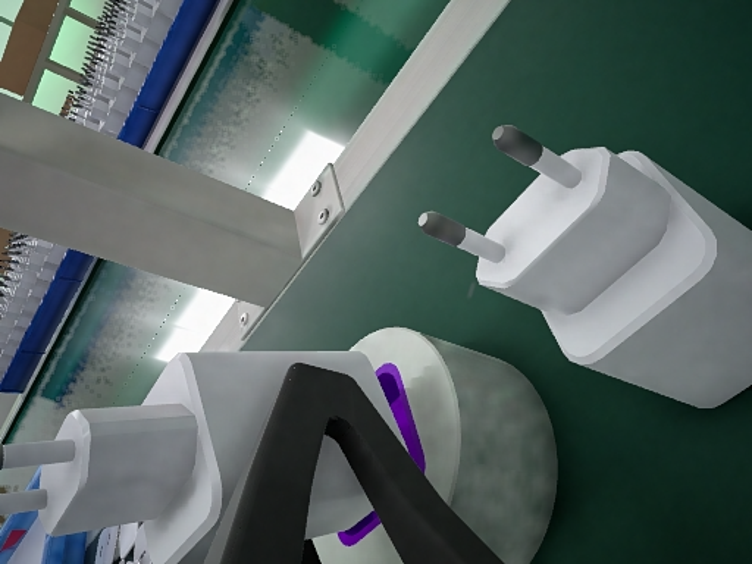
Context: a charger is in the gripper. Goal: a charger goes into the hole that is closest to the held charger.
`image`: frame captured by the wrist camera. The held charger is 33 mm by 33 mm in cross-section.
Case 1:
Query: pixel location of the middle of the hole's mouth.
(367, 451)

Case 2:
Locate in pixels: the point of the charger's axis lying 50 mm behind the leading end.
(133, 466)

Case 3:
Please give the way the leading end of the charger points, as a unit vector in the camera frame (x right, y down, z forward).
[0.76, 0.07, 0.65]

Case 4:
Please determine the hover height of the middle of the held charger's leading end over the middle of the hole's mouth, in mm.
18 mm

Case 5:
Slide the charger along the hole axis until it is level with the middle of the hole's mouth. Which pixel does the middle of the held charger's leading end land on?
(412, 452)

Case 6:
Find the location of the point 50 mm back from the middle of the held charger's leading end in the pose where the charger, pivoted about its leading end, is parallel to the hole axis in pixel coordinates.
(135, 397)

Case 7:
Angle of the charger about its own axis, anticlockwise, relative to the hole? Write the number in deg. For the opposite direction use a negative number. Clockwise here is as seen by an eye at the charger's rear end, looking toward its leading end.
-4

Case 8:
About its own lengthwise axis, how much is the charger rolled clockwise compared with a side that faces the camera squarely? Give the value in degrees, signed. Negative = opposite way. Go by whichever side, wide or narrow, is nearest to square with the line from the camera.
-24

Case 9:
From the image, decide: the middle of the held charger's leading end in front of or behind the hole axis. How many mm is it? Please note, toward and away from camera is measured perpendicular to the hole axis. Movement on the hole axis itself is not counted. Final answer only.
In front, 19 mm

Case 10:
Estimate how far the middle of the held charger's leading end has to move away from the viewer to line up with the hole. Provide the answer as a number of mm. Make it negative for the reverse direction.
+19

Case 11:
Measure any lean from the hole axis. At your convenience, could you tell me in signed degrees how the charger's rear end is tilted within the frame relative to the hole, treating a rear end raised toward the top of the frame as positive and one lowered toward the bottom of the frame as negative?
-14°

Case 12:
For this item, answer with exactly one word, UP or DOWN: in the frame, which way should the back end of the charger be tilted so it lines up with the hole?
UP

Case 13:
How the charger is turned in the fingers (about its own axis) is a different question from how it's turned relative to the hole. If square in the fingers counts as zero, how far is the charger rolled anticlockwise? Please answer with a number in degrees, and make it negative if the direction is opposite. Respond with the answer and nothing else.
-5

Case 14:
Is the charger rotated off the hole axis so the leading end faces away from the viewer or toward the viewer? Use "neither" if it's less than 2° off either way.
Away

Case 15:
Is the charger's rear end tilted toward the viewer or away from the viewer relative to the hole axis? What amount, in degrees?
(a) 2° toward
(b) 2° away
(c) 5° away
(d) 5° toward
d

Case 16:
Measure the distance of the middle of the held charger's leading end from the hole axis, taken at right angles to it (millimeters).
19 mm
